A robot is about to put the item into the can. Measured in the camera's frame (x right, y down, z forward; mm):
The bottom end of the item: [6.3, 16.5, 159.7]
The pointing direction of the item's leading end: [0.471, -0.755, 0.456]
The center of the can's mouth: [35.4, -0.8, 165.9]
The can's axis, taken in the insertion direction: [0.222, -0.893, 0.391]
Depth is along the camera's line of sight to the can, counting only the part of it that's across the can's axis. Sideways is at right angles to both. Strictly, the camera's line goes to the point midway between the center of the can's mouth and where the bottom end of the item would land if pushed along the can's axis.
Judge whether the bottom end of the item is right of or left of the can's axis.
Left
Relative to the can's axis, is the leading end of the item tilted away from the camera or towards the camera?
Away
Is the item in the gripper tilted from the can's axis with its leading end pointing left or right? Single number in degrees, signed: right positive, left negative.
+15
